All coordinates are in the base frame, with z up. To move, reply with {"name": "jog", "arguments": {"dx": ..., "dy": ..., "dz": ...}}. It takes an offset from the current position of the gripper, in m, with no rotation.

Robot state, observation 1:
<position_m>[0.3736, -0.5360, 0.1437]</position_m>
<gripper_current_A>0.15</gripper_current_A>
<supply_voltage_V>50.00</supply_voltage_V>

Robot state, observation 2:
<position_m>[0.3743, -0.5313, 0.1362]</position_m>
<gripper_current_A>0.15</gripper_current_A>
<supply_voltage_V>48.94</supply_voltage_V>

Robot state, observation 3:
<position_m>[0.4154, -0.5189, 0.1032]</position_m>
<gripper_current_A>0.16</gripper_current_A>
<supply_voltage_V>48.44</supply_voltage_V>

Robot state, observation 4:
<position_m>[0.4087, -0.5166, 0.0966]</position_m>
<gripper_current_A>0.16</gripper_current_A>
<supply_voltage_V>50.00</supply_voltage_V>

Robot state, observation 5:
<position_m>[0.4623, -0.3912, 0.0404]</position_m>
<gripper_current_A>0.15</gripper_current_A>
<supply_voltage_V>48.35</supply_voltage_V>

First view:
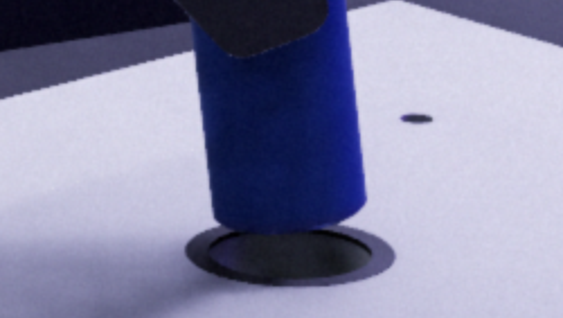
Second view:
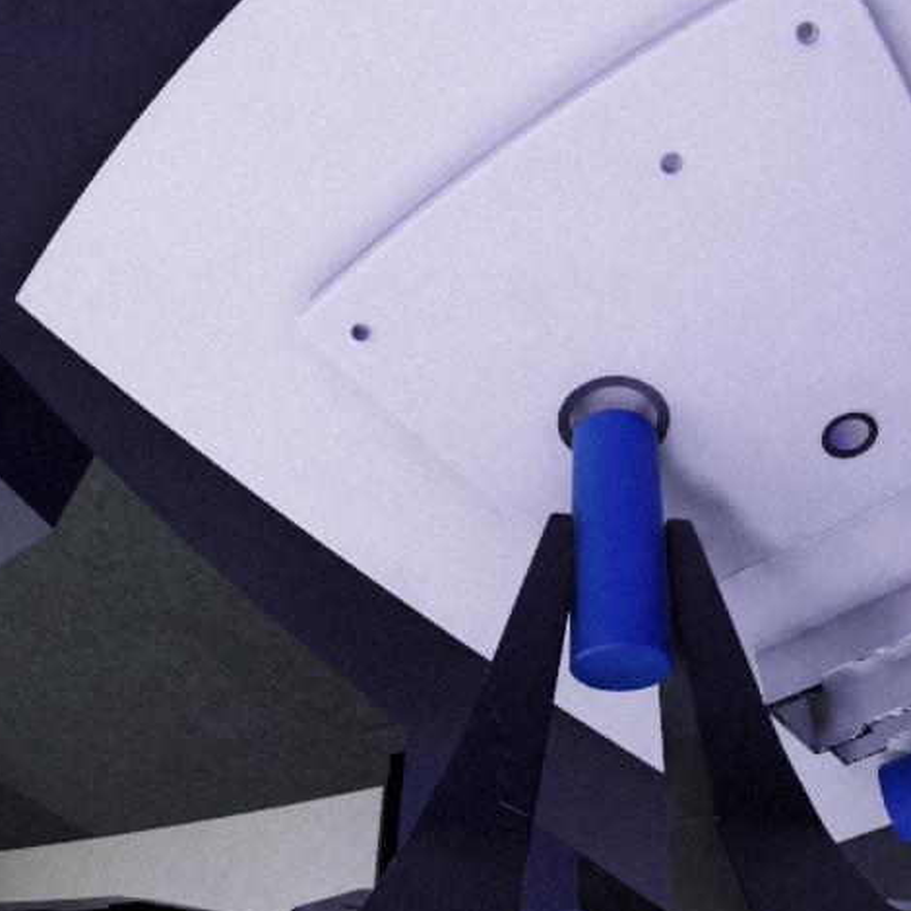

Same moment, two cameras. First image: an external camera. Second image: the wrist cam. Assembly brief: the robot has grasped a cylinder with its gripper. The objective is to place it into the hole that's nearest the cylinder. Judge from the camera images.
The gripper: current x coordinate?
0.4623

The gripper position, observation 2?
[0.3743, -0.5313, 0.1362]

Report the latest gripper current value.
0.15 A
